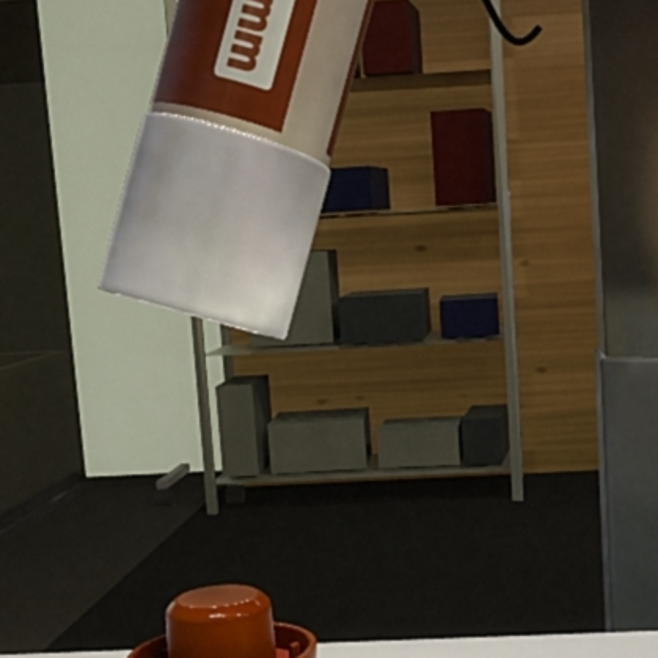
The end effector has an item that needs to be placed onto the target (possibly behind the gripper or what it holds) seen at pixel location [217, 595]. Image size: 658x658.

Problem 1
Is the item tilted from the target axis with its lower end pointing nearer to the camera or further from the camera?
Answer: Nearer
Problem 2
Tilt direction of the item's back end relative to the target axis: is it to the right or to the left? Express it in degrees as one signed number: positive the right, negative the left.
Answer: 19.8
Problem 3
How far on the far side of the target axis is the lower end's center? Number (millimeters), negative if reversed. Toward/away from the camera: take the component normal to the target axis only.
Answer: -4
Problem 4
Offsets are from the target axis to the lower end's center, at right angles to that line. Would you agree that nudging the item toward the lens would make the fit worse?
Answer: Yes
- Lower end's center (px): (191, 315)
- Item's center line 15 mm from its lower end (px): (233, 160)
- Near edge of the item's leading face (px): (193, 315)
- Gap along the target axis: 28 mm
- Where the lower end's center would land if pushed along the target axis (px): (216, 607)
